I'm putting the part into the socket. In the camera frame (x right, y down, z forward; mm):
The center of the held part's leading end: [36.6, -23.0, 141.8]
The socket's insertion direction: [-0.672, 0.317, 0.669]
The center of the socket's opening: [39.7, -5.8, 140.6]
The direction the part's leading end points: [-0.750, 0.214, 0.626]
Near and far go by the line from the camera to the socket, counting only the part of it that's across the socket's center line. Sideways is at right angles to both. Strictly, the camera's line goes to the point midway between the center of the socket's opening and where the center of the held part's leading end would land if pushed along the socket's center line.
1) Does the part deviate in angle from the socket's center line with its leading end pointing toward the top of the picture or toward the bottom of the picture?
up

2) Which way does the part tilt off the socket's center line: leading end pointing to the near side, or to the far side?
near side

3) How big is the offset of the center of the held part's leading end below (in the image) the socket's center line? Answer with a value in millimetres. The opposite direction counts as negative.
-17.0
